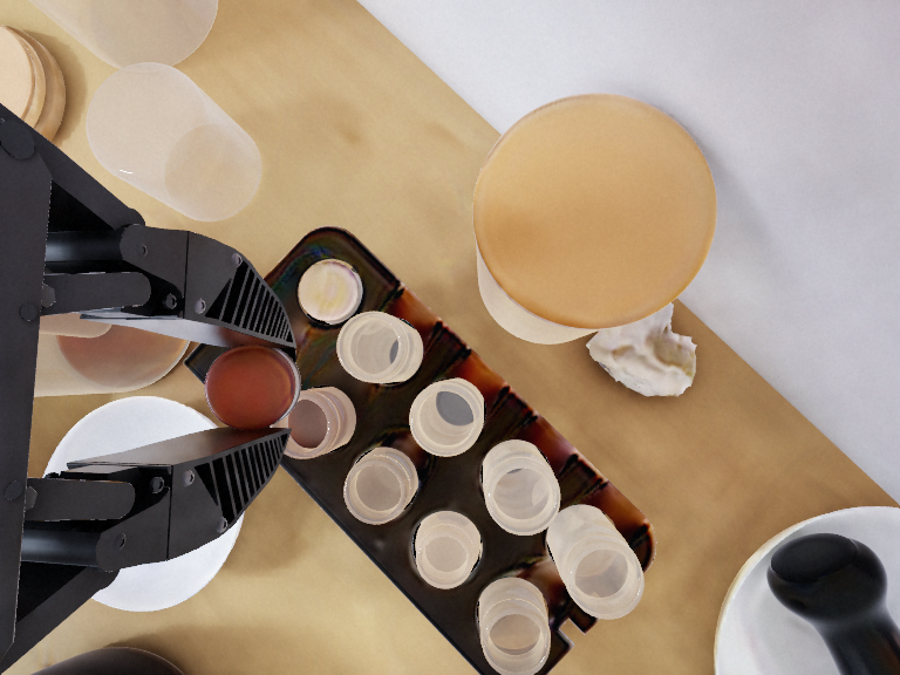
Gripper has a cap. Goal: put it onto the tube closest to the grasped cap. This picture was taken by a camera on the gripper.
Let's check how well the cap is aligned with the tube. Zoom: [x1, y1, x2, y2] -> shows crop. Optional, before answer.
[180, 260, 400, 480]
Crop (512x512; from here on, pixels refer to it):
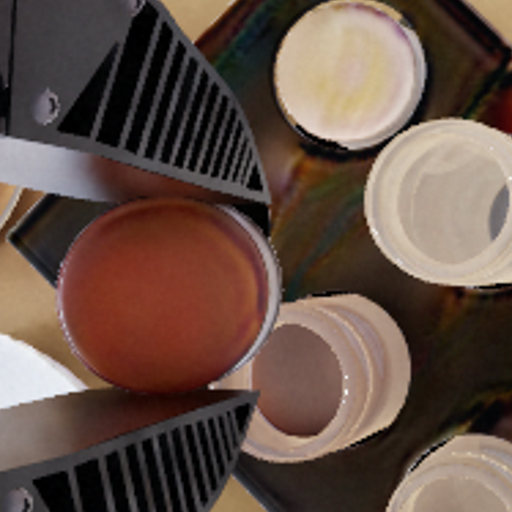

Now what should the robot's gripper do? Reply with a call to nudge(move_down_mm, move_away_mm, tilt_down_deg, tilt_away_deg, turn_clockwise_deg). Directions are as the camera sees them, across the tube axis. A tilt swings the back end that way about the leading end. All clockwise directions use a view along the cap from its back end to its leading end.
nudge(18.0, -8.0, -3, 15, 0)
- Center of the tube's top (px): (280, 385)
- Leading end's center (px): (181, 291)
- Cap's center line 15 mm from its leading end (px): (163, 294)
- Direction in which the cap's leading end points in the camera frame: [-0.20, 0.06, 0.98]
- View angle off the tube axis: 21 degrees
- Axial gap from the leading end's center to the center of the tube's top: 14.9 mm
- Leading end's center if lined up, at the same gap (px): (245, 395)
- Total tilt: 16 degrees
